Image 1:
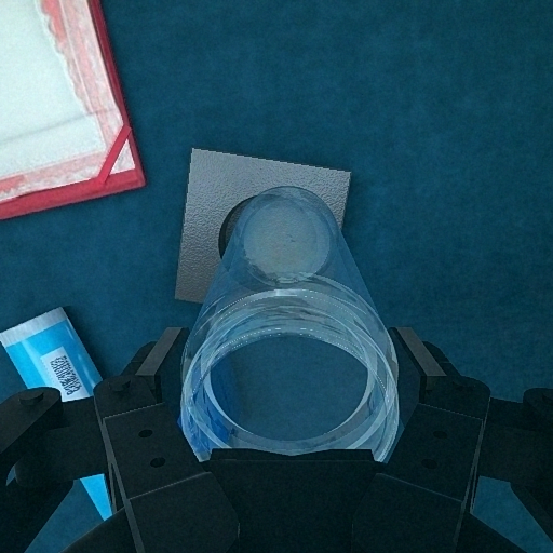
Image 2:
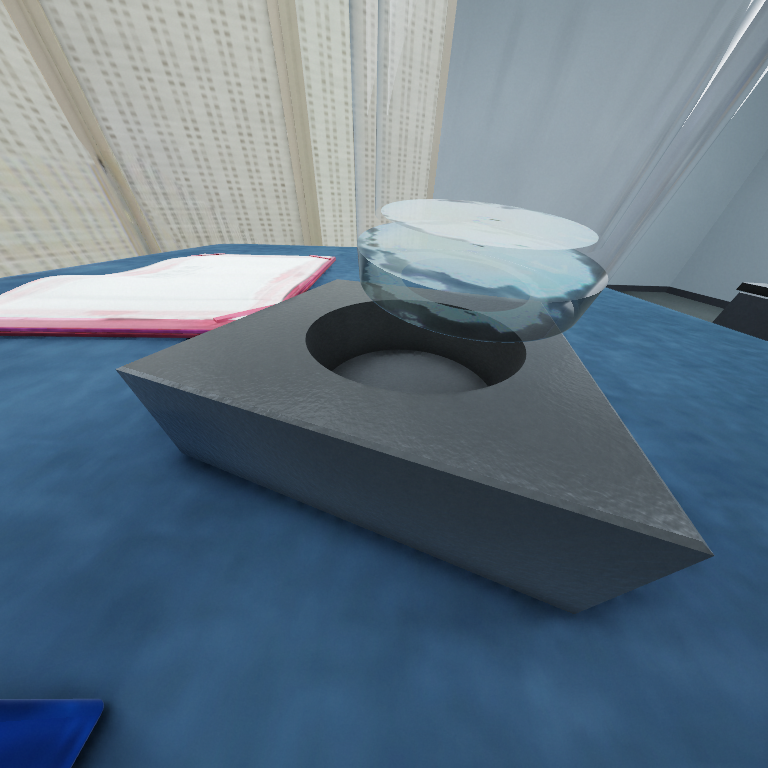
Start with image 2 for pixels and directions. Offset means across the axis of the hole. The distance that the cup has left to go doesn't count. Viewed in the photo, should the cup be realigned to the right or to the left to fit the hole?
Left
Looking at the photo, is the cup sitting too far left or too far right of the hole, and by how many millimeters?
Too far right, 13.8 mm
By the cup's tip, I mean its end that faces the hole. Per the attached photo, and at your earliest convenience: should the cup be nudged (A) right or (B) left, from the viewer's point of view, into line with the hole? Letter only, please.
B
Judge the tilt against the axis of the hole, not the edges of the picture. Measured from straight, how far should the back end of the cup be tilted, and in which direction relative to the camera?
9.5°, away from the camera
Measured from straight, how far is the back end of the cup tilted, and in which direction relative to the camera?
9.5°, toward the camera
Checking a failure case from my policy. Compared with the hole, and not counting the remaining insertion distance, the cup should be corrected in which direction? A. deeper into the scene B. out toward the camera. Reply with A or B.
B
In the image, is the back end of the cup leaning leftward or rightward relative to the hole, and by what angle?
Rightward, 4.1°
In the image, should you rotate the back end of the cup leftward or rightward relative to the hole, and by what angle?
Leftward, 4.1°
